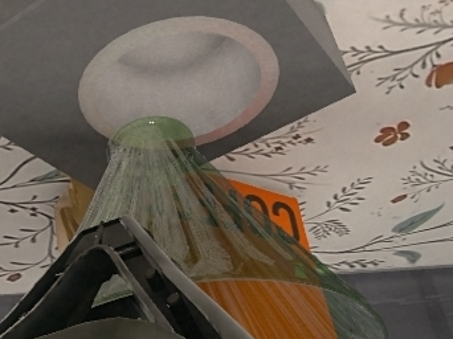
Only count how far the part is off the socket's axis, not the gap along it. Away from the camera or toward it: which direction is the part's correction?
Toward the camera.

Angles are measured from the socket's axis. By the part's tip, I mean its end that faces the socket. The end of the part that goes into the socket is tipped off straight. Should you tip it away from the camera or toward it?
toward

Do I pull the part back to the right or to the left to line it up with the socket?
right
